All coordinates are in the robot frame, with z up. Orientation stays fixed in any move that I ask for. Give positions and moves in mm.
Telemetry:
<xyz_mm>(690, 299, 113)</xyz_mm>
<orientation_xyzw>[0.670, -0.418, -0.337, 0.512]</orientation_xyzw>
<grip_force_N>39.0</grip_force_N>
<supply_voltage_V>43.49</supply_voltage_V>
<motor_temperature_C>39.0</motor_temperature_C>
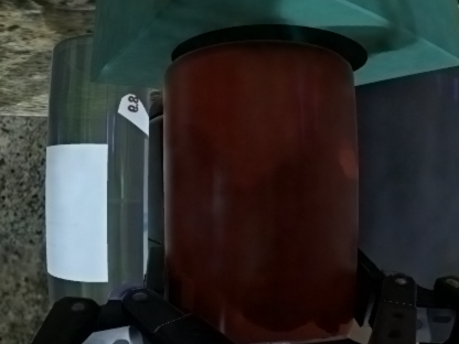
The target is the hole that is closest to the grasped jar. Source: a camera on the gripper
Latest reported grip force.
39.0 N

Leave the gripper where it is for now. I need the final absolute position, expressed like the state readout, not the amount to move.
(690, 299, 113)
